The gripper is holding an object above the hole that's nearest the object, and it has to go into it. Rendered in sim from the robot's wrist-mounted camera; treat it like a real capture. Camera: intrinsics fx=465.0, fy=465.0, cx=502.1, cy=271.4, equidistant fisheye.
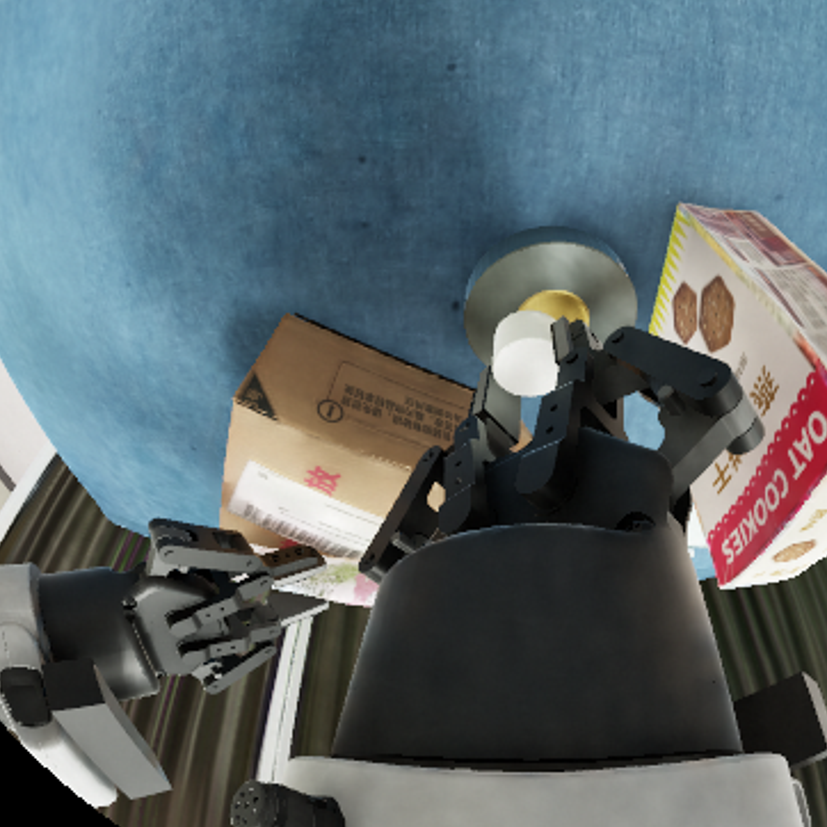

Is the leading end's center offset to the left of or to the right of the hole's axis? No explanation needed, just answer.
Left
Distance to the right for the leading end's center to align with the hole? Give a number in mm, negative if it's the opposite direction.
13
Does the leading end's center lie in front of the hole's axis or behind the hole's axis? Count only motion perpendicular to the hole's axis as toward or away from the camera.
In front
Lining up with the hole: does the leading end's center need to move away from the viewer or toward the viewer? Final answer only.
Away
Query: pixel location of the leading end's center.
[527, 336]
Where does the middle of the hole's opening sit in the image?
[552, 322]
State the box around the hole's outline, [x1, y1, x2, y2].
[517, 292, 586, 349]
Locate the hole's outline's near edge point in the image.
[548, 293]
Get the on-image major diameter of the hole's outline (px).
69
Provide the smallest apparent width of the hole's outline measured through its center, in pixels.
56
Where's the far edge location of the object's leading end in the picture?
[532, 361]
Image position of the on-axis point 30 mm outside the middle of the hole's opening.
[559, 360]
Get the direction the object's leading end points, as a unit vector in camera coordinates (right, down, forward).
[-0.02, -0.49, 0.87]
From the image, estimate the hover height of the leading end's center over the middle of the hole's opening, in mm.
14
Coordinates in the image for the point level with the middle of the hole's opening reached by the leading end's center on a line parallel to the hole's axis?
[526, 319]
